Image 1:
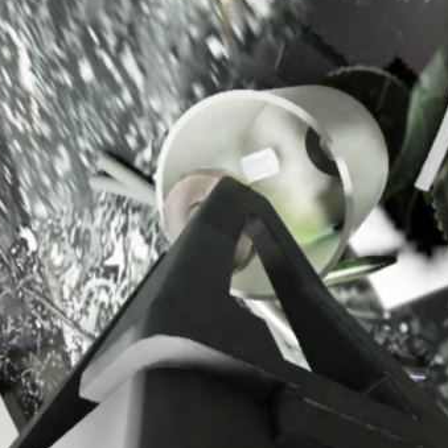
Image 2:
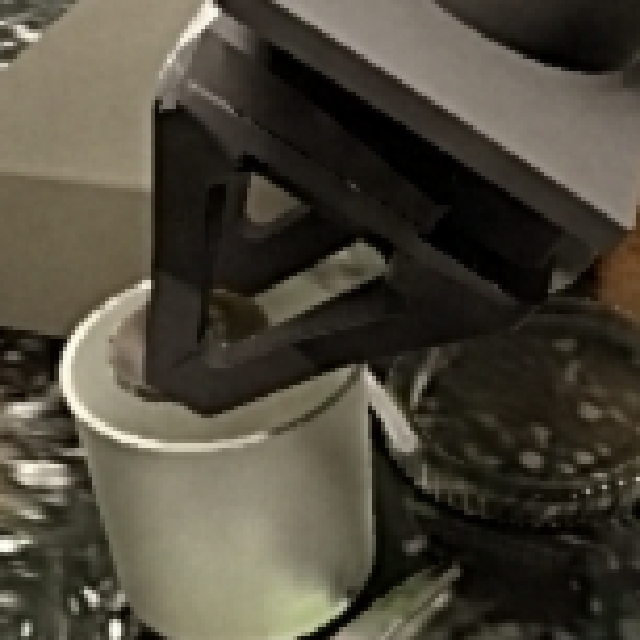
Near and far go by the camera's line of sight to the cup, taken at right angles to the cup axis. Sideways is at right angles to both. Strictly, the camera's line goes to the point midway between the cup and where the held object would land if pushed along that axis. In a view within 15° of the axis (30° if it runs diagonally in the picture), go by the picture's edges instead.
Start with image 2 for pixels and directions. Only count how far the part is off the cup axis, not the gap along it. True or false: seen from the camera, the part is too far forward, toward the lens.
True
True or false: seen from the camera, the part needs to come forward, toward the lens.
False
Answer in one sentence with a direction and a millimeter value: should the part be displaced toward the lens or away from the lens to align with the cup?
It should be displaced 7 mm away from the lens.
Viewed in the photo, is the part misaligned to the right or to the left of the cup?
Left
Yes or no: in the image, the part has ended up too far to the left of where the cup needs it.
Yes
